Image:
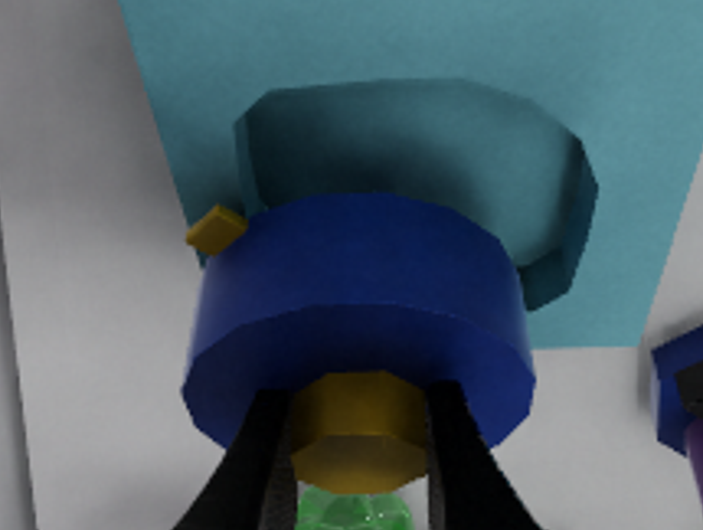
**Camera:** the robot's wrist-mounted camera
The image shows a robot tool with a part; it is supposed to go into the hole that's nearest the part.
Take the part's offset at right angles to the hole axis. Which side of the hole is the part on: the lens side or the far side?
the far side
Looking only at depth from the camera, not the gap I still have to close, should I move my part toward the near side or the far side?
Toward the near side.
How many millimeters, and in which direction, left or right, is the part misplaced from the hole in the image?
13.0 mm, left
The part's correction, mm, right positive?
13.0 mm
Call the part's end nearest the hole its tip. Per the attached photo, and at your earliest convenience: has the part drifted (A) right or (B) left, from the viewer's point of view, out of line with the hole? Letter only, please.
B
